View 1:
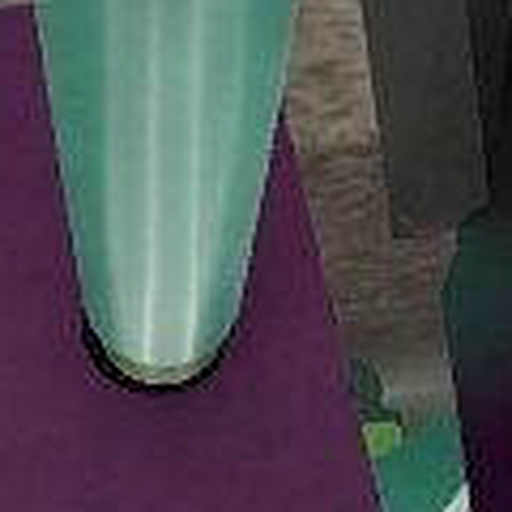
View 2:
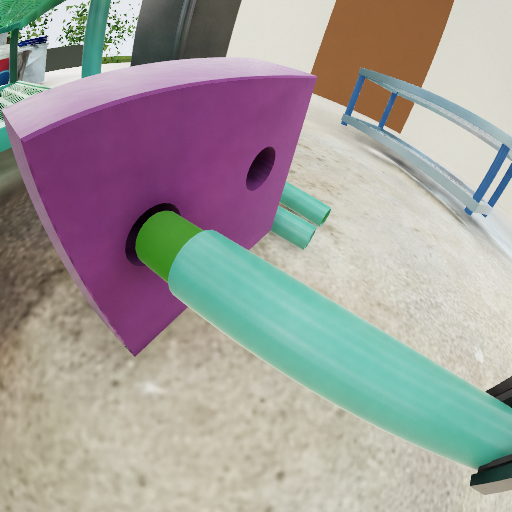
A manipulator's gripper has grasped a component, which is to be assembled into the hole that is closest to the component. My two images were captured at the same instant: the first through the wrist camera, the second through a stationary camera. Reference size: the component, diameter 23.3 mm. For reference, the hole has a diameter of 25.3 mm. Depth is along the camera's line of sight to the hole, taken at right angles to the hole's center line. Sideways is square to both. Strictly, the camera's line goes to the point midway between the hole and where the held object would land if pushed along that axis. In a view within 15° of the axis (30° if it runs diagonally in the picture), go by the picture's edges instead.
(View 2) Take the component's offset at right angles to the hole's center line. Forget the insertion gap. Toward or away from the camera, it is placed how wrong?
Too much toward the camera
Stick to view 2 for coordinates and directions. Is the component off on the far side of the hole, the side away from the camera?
No
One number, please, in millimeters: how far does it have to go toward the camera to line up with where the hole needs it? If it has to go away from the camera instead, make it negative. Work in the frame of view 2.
-1.7 mm
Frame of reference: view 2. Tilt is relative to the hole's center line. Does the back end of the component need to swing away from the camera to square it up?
Yes
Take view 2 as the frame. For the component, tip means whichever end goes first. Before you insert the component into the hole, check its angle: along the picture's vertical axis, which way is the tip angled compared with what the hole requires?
Down
